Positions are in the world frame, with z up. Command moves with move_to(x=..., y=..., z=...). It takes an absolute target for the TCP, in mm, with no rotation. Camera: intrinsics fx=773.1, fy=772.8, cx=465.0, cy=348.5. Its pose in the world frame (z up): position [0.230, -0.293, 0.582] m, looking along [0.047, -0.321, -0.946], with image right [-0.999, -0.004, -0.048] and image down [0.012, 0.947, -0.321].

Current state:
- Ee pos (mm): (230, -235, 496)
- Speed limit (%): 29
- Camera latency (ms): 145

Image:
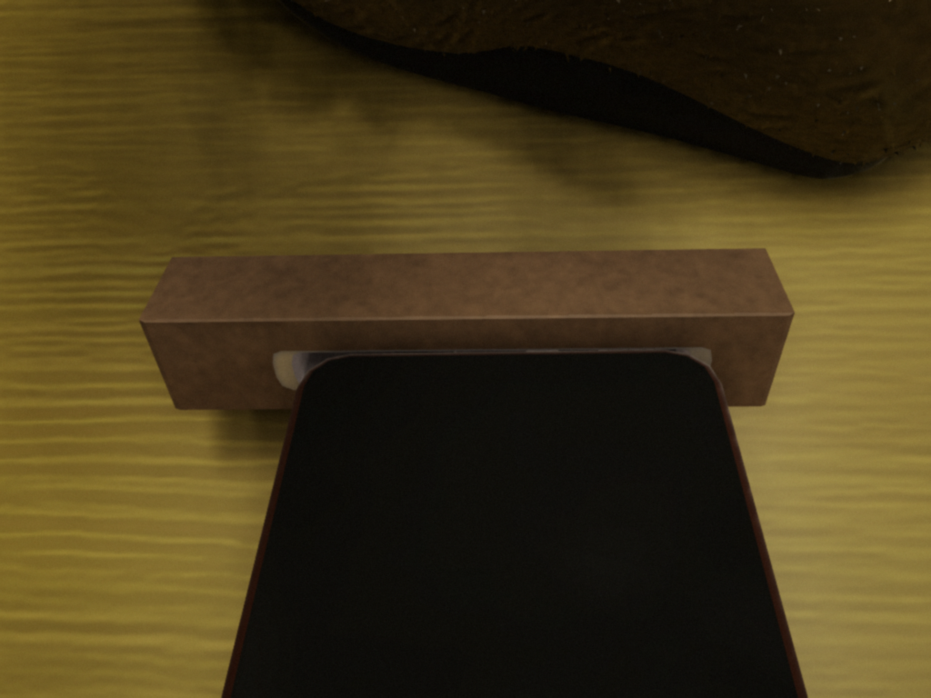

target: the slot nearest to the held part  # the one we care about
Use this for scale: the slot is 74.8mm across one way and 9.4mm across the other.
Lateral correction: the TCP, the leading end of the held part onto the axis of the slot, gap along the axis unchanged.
move_to(x=233, y=-233, z=493)

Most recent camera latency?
145 ms
